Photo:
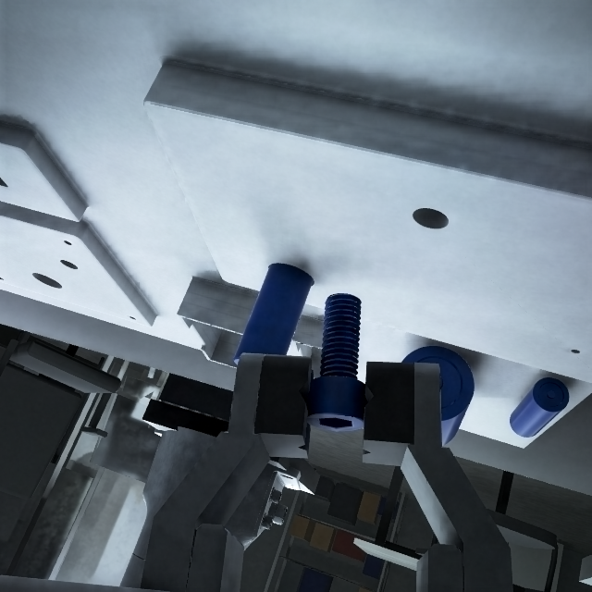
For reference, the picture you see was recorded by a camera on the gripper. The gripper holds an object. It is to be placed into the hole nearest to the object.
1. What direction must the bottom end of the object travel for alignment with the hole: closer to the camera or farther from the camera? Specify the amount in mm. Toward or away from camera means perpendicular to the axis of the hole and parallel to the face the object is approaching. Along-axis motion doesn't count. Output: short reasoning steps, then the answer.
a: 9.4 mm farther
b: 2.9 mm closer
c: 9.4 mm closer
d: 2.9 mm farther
Leading end at [343, 300], hole at [430, 218]
Gap along the axis ≈ 32.3 mm
Pushed straight in, it lands at [382, 183]
Its miss has a component of 20.6 px closer to the camera
Scale that way ≈ 2.18 px/mm
Offset = 20.6 / 2.18 = 9.4 mm
Answer: a
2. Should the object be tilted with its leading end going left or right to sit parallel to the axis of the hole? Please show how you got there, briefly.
Leading end at [343, 300]
20 mm back along its center line: [338, 384]
If it were straight, that would be at [315, 382]
The difference has a component of 22.2 px right
At about 4.74 px/mm, that's 22.2 / 4.74 = 4.7 mm
Its back end leans asin(4.7 / 20) = 14° that way, so its leading end points left
Answer: Right
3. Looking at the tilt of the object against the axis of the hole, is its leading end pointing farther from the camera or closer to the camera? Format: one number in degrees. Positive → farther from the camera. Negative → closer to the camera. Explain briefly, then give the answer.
If it were straight, the object would be seen about 68° from end-on
It's seen about 63° from end-on
Its back end leans 68 - 63 = 5° closer to the camera, so its leading end points farther from the camera
Answer: 5
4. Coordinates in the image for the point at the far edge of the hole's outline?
[427, 227]
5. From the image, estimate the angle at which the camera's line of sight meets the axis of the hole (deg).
59°
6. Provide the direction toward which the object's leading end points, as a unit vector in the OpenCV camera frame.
[0.09, -0.88, 0.46]
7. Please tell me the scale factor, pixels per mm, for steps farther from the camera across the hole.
2.1
